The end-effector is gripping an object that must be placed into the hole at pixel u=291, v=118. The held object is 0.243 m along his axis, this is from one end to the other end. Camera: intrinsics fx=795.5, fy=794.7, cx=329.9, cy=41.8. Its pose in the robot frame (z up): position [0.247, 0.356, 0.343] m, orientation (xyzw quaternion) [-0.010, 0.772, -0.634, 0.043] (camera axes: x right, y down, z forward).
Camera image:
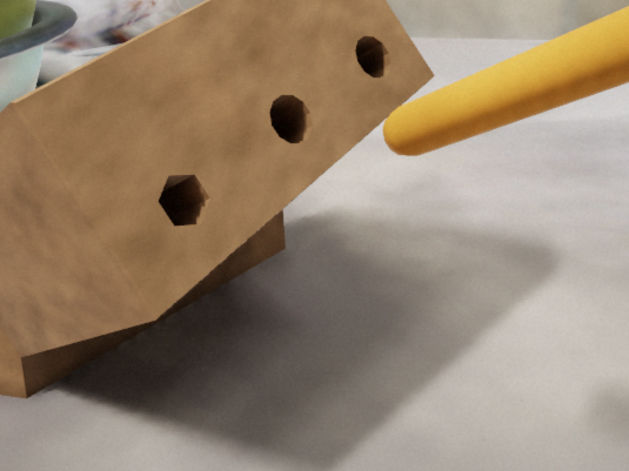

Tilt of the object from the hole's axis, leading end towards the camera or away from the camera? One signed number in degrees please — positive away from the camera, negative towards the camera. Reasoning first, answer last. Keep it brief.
Leading end at (398, 135)
30 mm back along its center line: (596, 57)
If it were straight, that would be at (594, 49)
The difference has a component of 1.8 px towards the camera
At about 5.08 px/mm, that's 1.8 / 5.08 = 0.4 mm
Its tail end leans asin(0.4 / 30) = 1° that way, so its leading end points away from the camera
Answer: 1
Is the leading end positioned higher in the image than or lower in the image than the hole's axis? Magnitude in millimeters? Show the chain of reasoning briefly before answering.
Leading end at (398, 135), hole at (291, 118)
Gap along the axis ≈ 23.3 mm
Pushed straight in, it lands at (294, 180)
Its miss has a component of 56.6 px down in the image
Scale that way ≈ 6.66 px/mm
Offset = 56.6 / 6.66 = 8.5 mm
Answer: Lower, 8.5 mm
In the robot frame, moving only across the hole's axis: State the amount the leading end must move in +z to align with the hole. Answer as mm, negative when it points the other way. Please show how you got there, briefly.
Move down in the image ≈ -8.5 mm, along [-0.41, 0.24, -0.88]
Move away from the camera ≈ 4.6 mm, along [-0.62, -0.78, 0.08]
z: -8.5 × -0.88 + 4.6 × 0.08 = 7.8 mm
Answer: 7.8
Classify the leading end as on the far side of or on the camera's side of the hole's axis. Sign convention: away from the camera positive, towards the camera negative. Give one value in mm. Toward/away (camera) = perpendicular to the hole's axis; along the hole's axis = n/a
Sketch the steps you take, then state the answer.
Leading end at (398, 135), hole at (291, 118)
Gap along the axis ≈ 23.3 mm
Pushed straight in, it lands at (294, 180)
Its miss has a component of 23.7 px towards the camera
Scale that way ≈ 5.2 px/mm
Offset = 23.7 / 5.2 = 4.6 mm
Answer: -4.6
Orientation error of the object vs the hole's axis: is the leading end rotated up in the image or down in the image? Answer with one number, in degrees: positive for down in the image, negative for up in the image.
-1
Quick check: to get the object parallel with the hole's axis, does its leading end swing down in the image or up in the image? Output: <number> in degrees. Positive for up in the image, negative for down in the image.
-1
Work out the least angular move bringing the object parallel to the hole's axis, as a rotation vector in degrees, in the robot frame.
[1, 1, 0]
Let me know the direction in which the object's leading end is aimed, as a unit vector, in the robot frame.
[0.67, -0.60, -0.44]
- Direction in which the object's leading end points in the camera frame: [-0.60, 0.34, 0.72]
